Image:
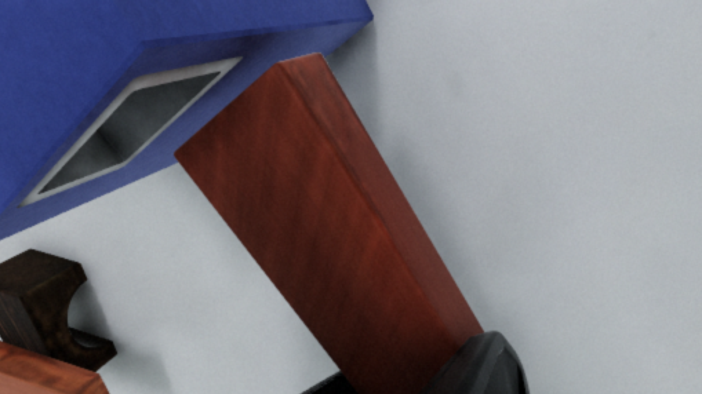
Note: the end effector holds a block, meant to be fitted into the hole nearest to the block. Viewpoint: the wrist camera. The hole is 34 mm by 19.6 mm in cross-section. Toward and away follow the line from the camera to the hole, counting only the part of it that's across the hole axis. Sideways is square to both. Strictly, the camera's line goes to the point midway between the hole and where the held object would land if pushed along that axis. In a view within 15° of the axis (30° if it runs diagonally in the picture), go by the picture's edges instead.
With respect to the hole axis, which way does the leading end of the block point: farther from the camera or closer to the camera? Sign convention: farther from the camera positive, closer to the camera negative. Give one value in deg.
0

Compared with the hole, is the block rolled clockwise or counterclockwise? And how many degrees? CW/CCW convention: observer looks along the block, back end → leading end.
1 degree counterclockwise

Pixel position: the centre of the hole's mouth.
[128, 134]

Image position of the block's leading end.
[243, 103]

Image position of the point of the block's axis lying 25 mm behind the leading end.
[325, 224]

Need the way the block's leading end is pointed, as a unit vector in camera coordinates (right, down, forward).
[-0.51, -0.78, -0.36]

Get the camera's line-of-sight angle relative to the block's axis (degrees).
81
